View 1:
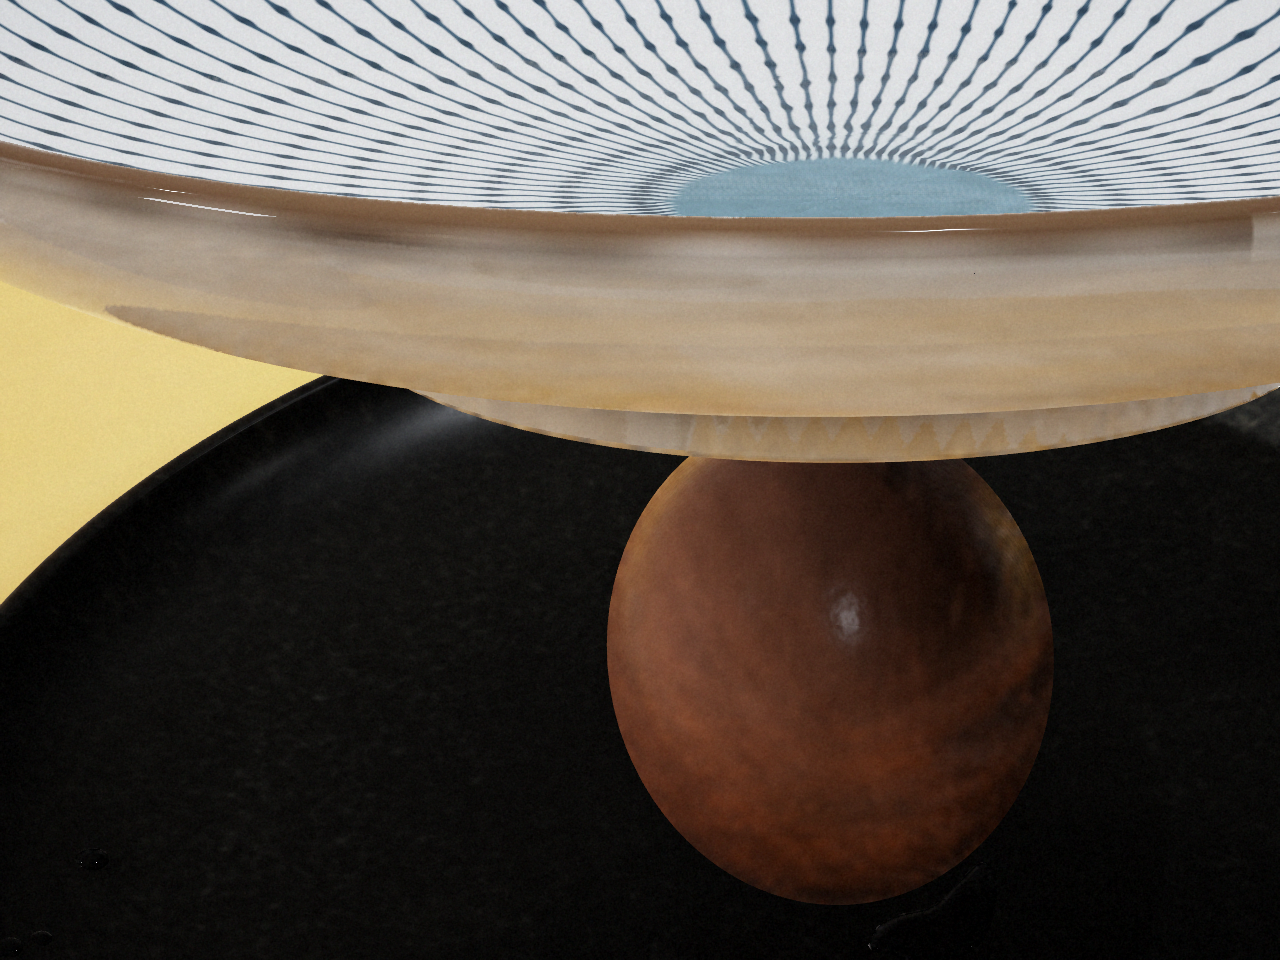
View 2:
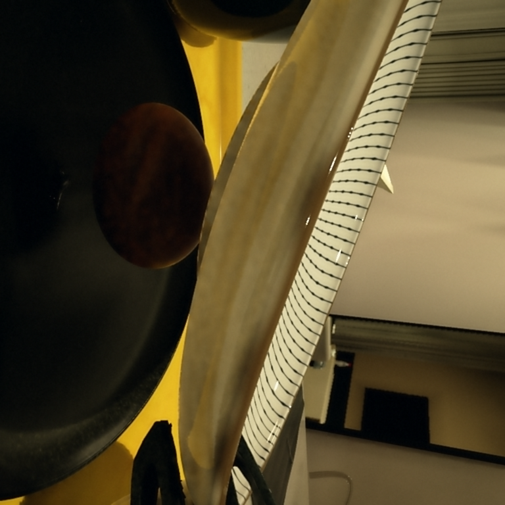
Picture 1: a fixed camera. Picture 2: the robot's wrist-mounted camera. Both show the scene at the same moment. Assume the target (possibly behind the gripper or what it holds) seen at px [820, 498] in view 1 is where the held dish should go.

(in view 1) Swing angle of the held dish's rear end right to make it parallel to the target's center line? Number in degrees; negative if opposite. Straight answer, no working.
-4

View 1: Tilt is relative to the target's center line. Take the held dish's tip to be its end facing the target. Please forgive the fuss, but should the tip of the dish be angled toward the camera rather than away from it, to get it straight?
No

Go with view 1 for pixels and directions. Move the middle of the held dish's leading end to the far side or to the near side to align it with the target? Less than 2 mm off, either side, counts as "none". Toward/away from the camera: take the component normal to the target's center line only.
none
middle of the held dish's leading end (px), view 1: (834, 307)
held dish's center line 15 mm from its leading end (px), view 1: (838, 141)
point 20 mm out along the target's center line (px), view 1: (811, 315)
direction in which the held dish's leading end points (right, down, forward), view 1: [0.00, 0.94, 0.34]
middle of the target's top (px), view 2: (206, 183)
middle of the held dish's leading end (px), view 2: (261, 187)
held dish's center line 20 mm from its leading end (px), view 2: (318, 207)
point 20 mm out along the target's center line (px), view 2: (261, 185)
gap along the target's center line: 20.6 mm
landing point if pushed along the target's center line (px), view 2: (203, 185)
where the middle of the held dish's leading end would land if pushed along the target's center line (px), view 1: (842, 496)
